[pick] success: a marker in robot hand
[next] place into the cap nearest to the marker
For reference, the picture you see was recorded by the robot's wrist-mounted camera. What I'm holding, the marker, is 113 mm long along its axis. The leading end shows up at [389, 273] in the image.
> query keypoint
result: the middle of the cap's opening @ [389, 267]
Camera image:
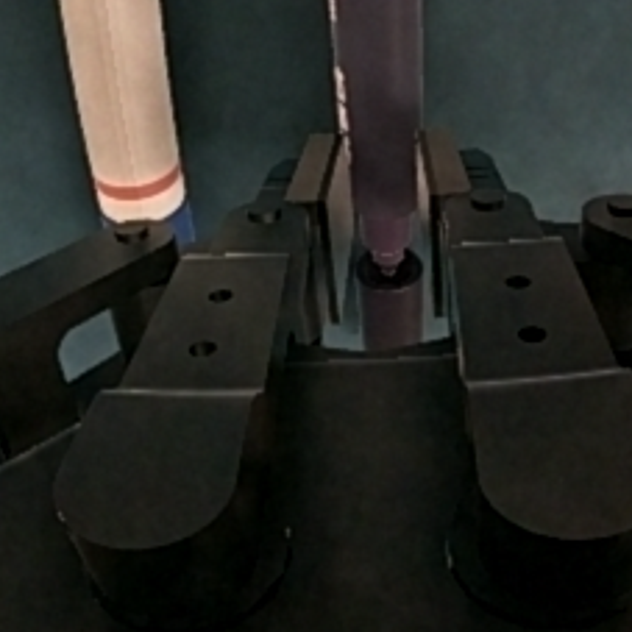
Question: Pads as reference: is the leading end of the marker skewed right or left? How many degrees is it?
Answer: 1 degree left

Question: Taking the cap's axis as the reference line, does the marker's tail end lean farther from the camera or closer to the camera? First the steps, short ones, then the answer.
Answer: Leading end at [389, 273]
50 mm back along its center line: [380, 104]
If it were straight, that would be at [381, 94]
The difference has a component of 8.8 px closer to the camera
At about 2.39 px/mm, that's 8.8 / 2.39 = 3.7 mm
Its tail end leans asin(3.7 / 50) = 4° that way, so its leading end points farther from the camera
Answer: Closer

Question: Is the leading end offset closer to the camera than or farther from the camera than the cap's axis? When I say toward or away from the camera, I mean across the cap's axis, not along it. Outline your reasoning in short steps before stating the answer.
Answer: Leading end at [389, 273], cap at [389, 267]
Gap along the axis ≈ 2.8 mm
Pushed straight in, it lands at [389, 281]
Its miss has a component of 14.9 px closer to the camera
Scale that way ≈ 2.72 px/mm
Offset = 14.9 / 2.72 = 5.5 mm
Answer: Closer
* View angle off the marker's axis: 42 degrees
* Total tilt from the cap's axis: 4 degrees
